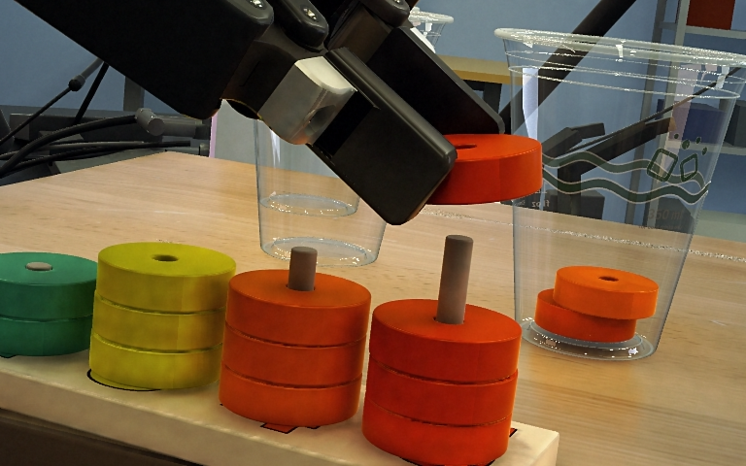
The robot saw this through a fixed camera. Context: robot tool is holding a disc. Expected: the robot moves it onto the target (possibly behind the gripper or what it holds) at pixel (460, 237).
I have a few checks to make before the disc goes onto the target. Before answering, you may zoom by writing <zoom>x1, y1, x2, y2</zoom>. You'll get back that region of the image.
<zoom>330, 80, 590, 340</zoom>
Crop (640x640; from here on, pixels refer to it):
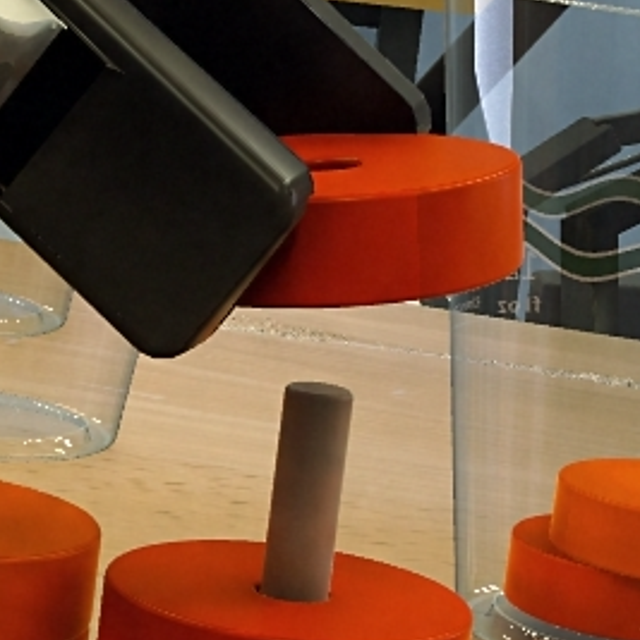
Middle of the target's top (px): (320, 387)
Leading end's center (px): (327, 269)
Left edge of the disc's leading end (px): (133, 275)
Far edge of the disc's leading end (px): (331, 233)
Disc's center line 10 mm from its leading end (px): (323, 165)
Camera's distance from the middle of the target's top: 30.7 cm
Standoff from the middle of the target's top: 0.0130 m
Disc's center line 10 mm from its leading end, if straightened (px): (340, 165)
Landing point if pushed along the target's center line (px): (311, 402)
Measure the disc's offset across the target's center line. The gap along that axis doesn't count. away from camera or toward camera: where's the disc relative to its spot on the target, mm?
toward camera, 7.8 mm
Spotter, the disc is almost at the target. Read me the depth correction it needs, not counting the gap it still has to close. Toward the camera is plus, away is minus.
-7.8 mm
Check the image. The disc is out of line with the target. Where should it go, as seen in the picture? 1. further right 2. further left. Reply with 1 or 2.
1
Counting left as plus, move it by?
-0.7 mm
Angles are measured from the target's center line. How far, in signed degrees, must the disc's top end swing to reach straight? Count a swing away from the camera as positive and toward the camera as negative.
+2°
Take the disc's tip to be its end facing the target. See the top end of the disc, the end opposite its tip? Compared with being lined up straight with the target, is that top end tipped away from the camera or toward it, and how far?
Toward the camera, 2 degrees.
